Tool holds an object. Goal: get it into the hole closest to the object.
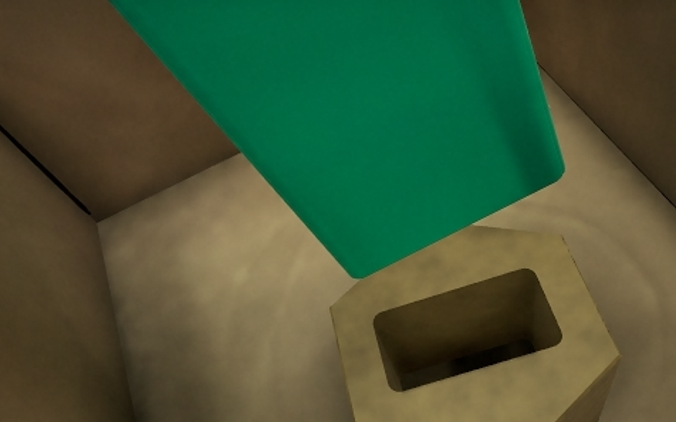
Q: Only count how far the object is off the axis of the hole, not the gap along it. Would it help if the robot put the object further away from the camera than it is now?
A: No
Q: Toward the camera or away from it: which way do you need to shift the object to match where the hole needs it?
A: Toward
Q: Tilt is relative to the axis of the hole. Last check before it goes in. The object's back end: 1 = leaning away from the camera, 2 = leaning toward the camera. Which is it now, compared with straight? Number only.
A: 1
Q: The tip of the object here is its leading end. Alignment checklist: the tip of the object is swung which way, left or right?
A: right
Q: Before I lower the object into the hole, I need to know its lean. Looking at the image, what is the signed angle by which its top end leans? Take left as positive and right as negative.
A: 14°
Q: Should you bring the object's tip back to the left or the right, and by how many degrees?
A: The left, 14°
